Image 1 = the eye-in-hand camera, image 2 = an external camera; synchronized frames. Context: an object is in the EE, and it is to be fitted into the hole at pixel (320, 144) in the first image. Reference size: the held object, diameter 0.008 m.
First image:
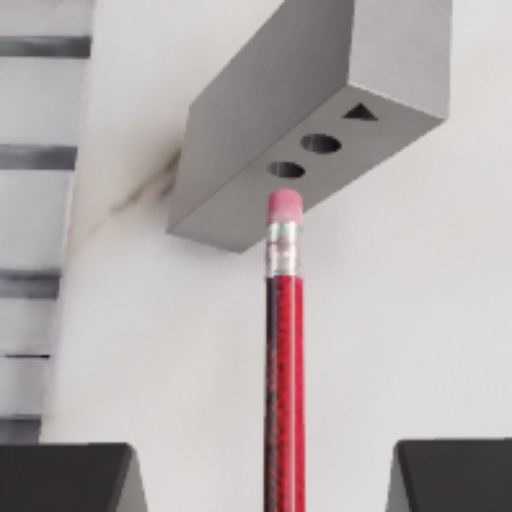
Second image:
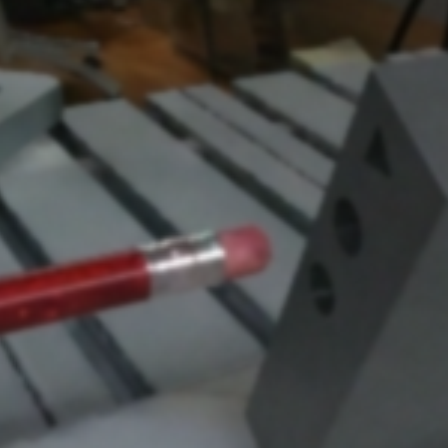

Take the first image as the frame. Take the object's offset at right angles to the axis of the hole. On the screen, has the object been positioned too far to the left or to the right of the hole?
It has been positioned too far to the left.
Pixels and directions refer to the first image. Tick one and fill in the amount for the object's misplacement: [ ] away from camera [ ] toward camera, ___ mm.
Away from camera, 4.1 mm
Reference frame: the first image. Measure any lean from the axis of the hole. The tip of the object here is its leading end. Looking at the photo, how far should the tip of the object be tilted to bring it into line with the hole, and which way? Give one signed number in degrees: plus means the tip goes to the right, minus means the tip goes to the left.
6°
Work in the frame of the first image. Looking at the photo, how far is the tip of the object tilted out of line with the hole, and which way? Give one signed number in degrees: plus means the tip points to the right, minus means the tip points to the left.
-6°
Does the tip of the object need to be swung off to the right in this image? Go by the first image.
Yes.
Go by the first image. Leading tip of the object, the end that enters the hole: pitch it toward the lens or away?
Toward the lens
